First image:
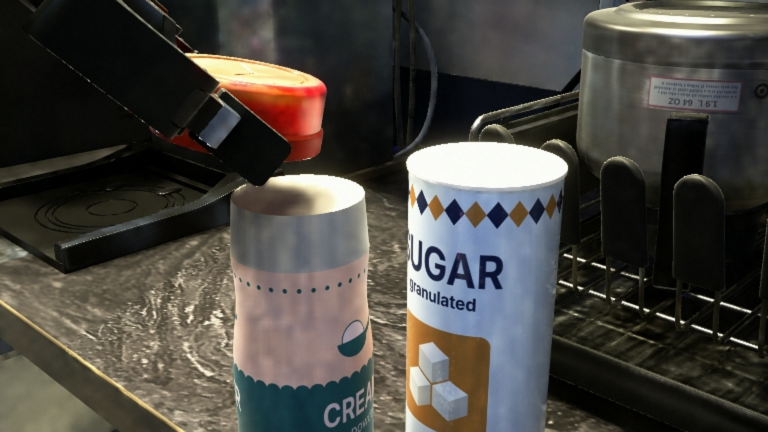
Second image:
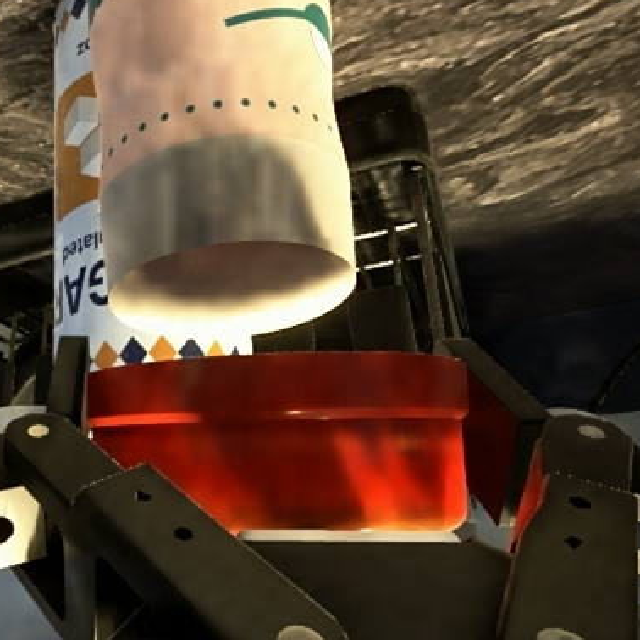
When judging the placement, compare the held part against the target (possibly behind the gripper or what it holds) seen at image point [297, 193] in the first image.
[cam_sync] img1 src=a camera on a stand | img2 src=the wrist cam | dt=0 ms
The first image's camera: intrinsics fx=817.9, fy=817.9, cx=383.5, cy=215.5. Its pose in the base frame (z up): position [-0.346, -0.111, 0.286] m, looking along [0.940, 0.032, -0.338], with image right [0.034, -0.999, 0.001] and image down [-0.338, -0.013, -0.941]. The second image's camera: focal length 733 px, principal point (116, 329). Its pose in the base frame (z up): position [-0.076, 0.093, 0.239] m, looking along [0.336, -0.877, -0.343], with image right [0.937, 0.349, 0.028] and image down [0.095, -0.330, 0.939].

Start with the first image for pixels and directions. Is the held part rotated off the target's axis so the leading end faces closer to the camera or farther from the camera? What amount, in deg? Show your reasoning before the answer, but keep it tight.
If it were straight, the held part would be seen about 76° from end-on
It's seen about 77° from end-on
Its back end leans 77 - 76 = 1° farther from the camera, so its leading end points closer to the camera
So: Closer, 1°

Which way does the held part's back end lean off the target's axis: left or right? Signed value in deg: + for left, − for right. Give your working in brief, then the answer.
Leading end at (236, 137)
30 mm back along its center line: (244, 70)
If it were straight, that would be at (231, 69)
The difference has a component of 12.8 px right
At about 2.34 px/mm, that's 12.8 / 2.34 = 5.5 mm
Its back end leans asin(5.5 / 30) = 11° that way, so its leading end points left
So: -11

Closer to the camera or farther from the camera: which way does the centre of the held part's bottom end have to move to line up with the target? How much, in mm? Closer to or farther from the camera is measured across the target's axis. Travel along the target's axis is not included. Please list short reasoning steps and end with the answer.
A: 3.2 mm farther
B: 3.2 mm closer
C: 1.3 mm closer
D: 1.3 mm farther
The first image: leading end at (236, 137), target at (297, 193)
The second image: leading end at (265, 373), target at (229, 297)
Let g be the gap along the axis, d the offset away from the first image's camera, and s the offset to the right in the first image
s ≈ -26.6 mm
In the first image it looks 25.6 mm out along the axis: 0.95 g + 0.31 d + 0.01 s = 25.6
In the second image it looks 6.0 mm across the axis (right is positive): 0.94 d - 0.34 s = 6.0
Solving: g = 28.3 mm, d = -3.2 mm
So: A

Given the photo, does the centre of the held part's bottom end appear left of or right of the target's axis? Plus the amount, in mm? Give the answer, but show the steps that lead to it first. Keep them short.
Leading end at (236, 137), target at (297, 193)
Gap along the axis ≈ 28.3 mm
Pushed straight on, it lands at (239, 197)
Its miss has a component of 58.4 px left
Scale that way ≈ 2.19 px/mm
Offset = 58.4 / 2.19 = 26.7 mm
So: Left, 26.7 mm
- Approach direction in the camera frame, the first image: [0.00, 0.94, 0.34]
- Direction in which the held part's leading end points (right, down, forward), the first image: [-0.18, 0.94, 0.29]
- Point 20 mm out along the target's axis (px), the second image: (236, 372)
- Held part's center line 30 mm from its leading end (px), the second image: (272, 521)
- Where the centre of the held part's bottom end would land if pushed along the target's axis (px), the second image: (253, 250)
